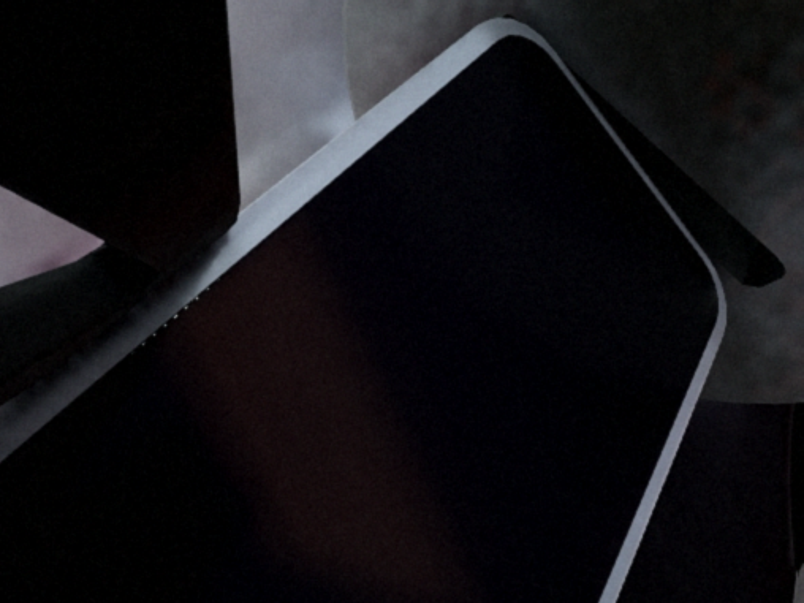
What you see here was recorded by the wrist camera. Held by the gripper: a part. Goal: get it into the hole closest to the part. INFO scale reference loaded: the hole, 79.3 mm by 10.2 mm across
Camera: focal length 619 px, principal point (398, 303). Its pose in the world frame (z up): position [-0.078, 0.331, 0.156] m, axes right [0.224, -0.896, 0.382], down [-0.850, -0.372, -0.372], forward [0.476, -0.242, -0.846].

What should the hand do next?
Twist the part 11° counterclockwise, as seen from its rear end. Move the part 1.1 mm right and 1.8 mm towards the camera. Then guide it straight in.
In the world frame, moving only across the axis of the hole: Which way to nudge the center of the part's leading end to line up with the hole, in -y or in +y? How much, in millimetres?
-y, 0.6 mm
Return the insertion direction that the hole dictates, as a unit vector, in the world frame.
[0.93, -0.37, 0.00]
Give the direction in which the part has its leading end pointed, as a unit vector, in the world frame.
[0.92, -0.39, -0.02]
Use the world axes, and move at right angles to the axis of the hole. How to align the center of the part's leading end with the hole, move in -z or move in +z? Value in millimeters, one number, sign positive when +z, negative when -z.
2.0
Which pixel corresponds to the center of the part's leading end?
(619, 163)
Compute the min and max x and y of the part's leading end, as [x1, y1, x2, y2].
[521, 33, 712, 277]
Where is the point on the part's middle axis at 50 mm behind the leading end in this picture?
(510, 318)
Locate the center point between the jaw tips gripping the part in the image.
(399, 473)
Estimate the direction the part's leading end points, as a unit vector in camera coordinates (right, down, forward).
[0.55, -0.63, 0.55]
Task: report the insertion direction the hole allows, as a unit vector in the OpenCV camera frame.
[0.54, -0.65, 0.53]
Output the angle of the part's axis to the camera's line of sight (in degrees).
35°
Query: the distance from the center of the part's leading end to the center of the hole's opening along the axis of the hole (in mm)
1.9 mm
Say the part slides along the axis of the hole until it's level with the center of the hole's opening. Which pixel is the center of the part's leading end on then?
(623, 158)
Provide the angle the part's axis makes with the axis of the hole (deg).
2°
